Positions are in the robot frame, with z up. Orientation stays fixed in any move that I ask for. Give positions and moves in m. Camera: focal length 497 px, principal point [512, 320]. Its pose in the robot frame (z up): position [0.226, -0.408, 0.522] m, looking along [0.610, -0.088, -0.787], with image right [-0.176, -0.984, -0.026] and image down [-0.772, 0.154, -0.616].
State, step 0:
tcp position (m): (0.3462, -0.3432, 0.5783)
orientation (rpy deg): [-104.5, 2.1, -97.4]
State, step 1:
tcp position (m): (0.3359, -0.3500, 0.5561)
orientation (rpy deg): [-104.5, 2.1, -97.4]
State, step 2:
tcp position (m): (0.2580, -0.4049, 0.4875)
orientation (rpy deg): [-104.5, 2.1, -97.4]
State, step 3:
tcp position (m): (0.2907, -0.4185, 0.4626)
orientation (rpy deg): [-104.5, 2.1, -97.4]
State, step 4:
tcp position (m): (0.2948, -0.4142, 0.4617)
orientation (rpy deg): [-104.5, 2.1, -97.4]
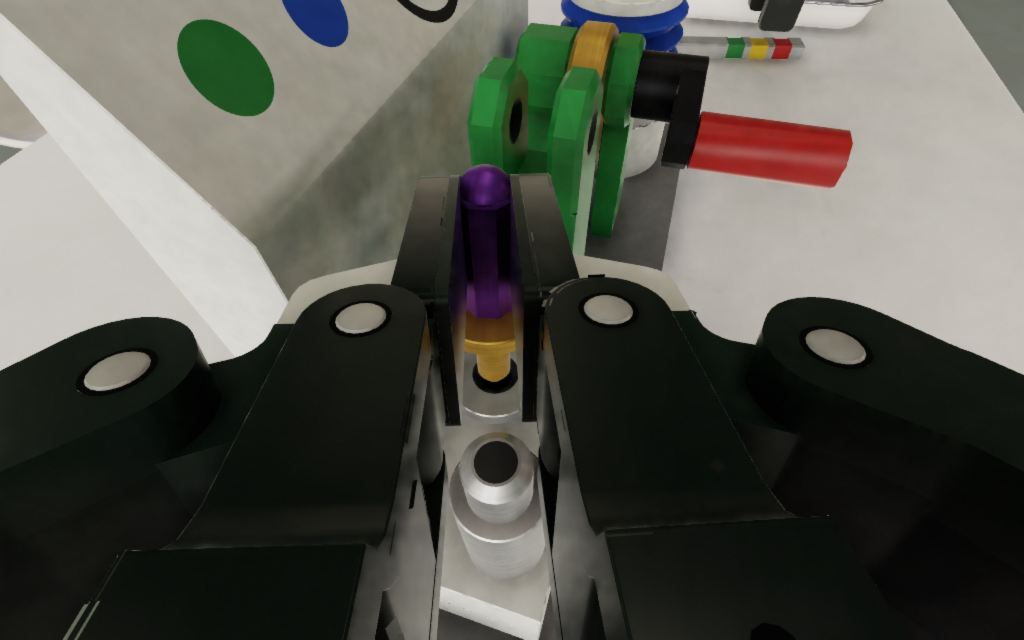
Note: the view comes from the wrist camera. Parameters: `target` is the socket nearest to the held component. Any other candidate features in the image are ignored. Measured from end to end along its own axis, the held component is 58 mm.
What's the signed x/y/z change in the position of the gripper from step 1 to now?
(-0.0411, -0.0642, -0.0944)
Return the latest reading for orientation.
[-104.5, 2.1, -97.4]
